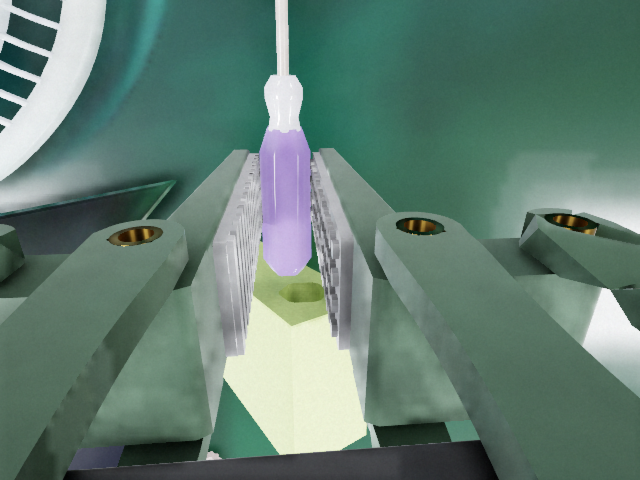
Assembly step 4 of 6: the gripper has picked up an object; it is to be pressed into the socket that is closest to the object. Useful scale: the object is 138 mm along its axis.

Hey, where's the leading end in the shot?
[287, 268]
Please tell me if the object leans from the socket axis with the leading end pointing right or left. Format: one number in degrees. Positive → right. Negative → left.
-0.5
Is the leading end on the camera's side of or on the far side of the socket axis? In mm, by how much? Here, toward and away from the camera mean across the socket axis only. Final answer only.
Far side, 2 mm
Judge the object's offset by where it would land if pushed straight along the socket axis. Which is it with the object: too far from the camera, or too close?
Too far from the camera, 2 mm.
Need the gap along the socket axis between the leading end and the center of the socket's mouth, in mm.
8 mm
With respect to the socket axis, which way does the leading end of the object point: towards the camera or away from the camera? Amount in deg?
Away, 9.0°
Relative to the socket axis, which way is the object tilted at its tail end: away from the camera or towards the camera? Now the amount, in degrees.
Towards, 9.0°
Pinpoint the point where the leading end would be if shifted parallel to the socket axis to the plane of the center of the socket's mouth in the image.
[288, 289]
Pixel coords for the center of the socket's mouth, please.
[303, 291]
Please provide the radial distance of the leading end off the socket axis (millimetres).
6 mm
